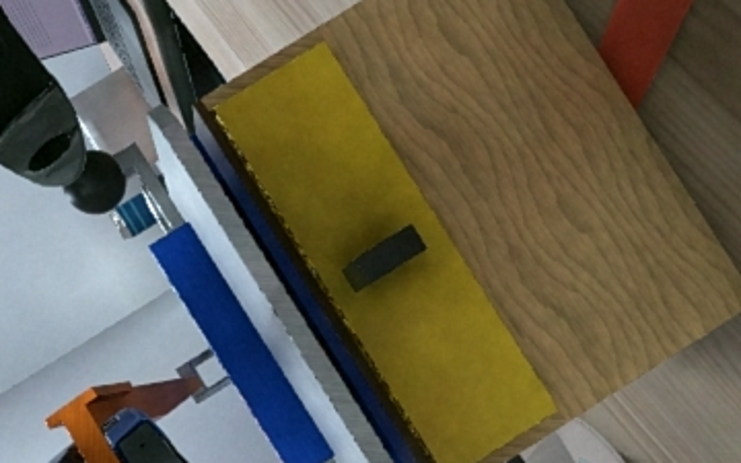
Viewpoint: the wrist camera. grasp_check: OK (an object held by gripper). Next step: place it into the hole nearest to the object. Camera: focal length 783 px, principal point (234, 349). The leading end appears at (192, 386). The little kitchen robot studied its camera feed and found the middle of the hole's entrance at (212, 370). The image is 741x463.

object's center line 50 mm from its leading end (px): (146, 396)
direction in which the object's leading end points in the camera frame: [0.24, -0.02, 0.97]
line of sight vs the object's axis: 17.2°
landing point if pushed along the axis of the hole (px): (192, 386)
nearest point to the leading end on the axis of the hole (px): (212, 370)

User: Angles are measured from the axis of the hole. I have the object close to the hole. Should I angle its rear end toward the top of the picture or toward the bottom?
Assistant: Top

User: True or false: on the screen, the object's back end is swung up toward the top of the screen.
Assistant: False

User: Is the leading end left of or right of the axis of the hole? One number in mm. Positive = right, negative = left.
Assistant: -7.8

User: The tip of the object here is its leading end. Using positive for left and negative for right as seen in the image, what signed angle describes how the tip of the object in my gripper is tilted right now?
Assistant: -14.8°

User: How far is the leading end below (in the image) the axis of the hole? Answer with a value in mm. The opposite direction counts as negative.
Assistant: 6.2

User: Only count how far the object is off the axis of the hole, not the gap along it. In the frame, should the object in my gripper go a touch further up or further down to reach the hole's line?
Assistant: up
